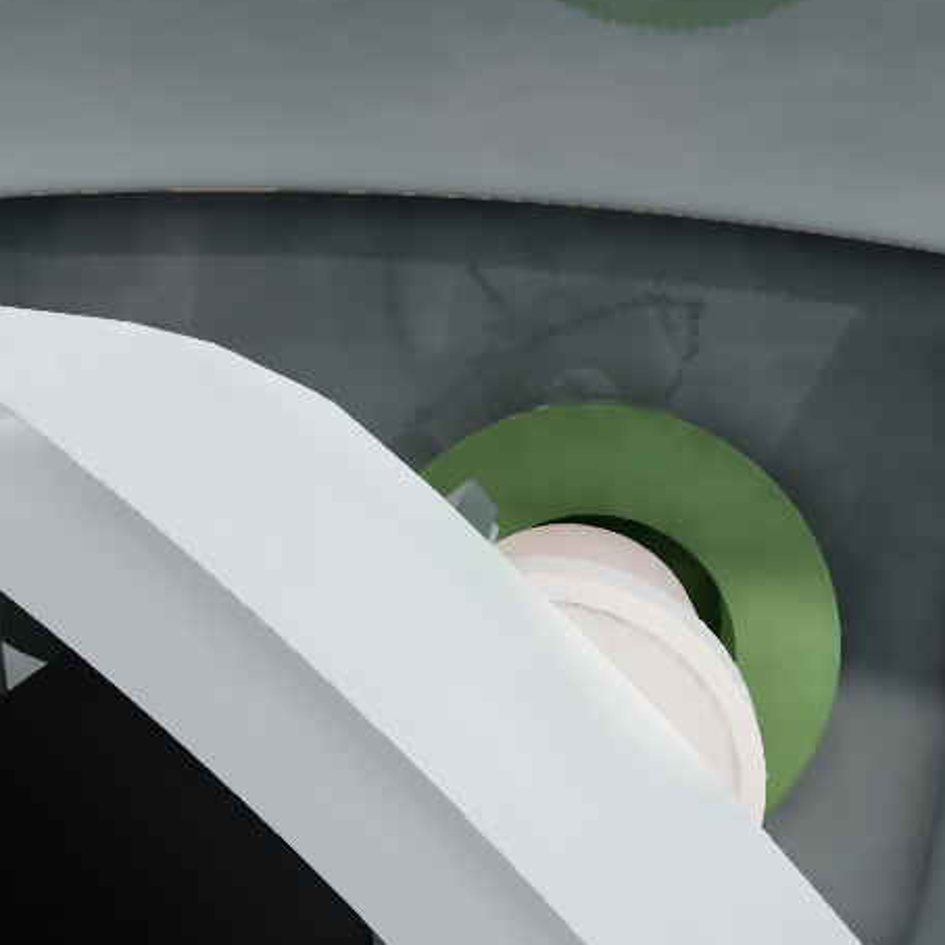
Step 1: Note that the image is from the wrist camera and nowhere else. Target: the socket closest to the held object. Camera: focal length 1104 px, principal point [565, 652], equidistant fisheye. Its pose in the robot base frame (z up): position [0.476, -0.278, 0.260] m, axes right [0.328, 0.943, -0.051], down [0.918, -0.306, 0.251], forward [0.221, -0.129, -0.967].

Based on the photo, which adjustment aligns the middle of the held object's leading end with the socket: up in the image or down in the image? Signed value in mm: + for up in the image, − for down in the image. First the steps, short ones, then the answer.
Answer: Leading end at [568, 653], socket at [592, 657]
Gap along the axis ≈ 9.5 mm
Pushed straight in, it lands at [571, 639]
Its miss has a component of 17.8 px up in the image
Scale that way ≈ 5.57 px/mm
Offset = 17.8 / 5.57 = 3.2 mm
Answer: -3.2

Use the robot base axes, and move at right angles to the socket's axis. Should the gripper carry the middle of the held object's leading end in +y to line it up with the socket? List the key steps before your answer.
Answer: Move right ≈ 3.6 mm, along [0.33, 0.94, 0.00]
Move down in the image ≈ 3.2 mm, along [0.94, -0.33, 0.00]
y: 3.6 × 0.94 + 3.2 × -0.33 = 2.3 mm
Answer: Yes

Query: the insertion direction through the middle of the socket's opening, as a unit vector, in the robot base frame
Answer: [0.00, 0.00, -1.00]

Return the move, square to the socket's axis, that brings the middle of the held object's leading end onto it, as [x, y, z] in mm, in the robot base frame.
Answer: [4.2, 2.4, 0.0]

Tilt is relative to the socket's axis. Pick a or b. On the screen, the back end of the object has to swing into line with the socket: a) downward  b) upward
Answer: b

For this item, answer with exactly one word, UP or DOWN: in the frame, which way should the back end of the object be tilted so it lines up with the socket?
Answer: UP

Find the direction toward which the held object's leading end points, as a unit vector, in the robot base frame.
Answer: [-0.08, 0.05, -1.00]

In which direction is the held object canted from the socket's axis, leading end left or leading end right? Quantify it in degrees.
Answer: Right, 1°
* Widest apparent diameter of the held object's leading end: 266 px
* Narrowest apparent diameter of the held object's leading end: 248 px
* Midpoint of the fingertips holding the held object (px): [540, 751]
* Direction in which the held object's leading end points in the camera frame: [0.08, -0.34, 0.94]
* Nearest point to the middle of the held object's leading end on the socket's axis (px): [590, 672]
